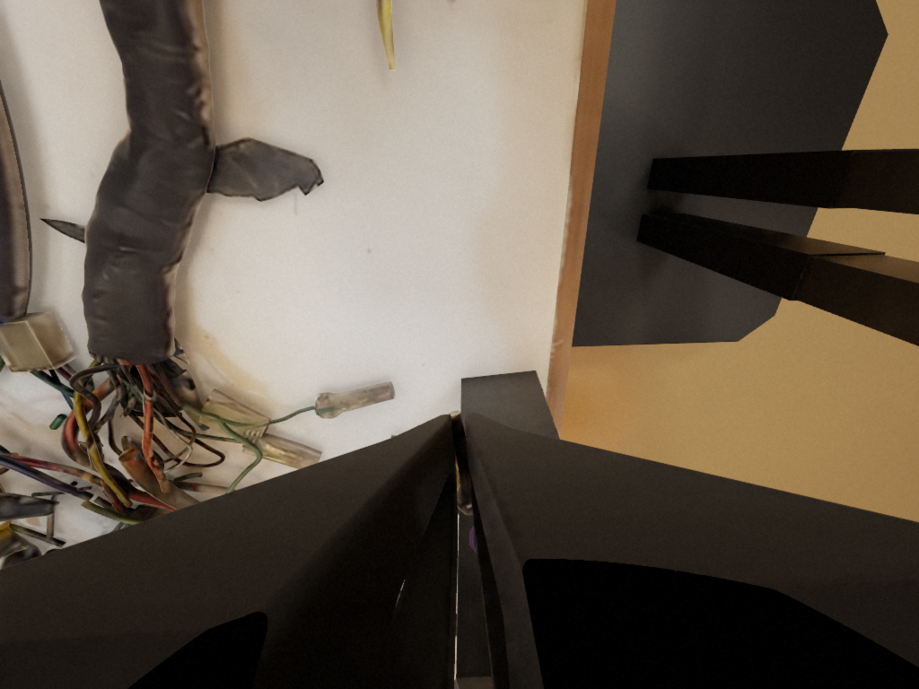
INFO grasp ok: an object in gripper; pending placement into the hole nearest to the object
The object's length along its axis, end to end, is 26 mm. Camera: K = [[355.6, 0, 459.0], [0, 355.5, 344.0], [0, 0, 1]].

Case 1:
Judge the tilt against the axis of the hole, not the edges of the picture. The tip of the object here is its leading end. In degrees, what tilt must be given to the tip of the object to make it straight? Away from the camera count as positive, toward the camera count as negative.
+15°
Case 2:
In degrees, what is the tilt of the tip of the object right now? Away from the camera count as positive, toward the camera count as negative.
-15°
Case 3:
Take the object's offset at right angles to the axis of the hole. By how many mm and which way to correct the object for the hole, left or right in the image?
4.3 mm right
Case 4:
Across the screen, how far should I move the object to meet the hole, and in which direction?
4.3 mm to the right
